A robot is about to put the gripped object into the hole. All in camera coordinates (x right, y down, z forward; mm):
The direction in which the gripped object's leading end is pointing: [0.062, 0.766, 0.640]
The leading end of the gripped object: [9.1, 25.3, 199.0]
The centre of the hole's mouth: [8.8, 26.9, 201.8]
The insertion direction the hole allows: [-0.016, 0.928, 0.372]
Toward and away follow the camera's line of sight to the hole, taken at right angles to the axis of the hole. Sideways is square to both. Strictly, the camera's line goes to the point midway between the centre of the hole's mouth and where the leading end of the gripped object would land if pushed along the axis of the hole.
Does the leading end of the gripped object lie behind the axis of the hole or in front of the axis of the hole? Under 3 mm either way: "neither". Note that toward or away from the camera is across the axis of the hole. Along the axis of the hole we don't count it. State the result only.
neither
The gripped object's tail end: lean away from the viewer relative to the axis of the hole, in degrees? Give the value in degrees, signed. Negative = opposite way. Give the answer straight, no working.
-18
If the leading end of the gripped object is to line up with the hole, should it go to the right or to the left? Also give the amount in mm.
0.4 mm left
